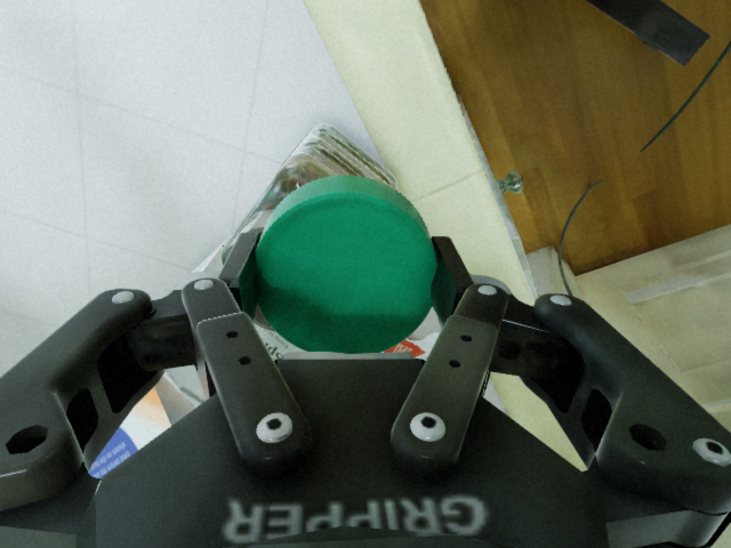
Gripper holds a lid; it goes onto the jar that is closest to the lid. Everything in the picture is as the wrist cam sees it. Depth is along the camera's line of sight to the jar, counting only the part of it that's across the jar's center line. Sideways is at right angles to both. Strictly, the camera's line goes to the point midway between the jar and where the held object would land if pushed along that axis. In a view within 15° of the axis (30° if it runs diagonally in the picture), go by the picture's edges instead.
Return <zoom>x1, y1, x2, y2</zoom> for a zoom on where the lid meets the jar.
<zoom>140, 0, 580, 440</zoom>
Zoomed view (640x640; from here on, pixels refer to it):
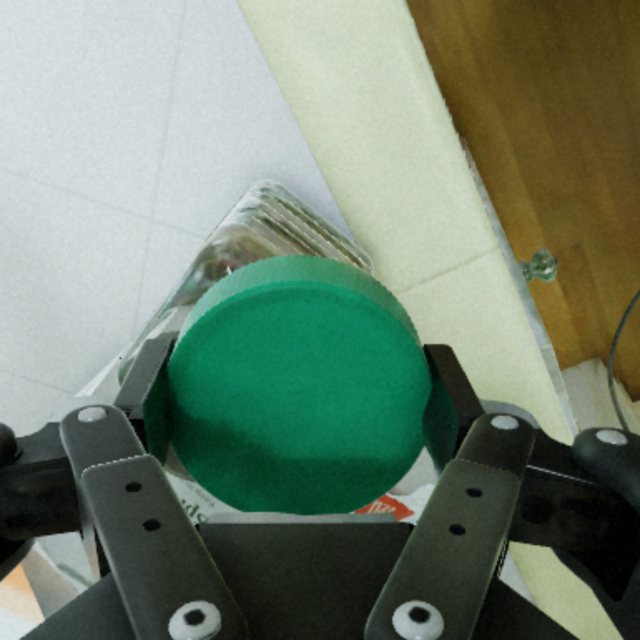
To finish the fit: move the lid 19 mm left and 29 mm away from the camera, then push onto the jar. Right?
No. Swing the lid's tail end 6° left and 8° away from the camera, pivoting on its leading end. Then make that move, and slide it straight on.
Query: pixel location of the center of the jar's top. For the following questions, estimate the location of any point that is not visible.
[215, 415]
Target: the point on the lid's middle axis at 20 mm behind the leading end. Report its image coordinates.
[299, 412]
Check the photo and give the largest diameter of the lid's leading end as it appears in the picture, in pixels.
249 px
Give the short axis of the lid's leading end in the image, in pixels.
224 px
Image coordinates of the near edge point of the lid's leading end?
[344, 261]
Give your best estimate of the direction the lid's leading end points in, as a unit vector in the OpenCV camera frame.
[-0.04, -0.46, 0.89]
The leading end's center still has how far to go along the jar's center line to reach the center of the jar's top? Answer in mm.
10 mm
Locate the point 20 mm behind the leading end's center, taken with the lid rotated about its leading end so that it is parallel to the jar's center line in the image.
[288, 418]
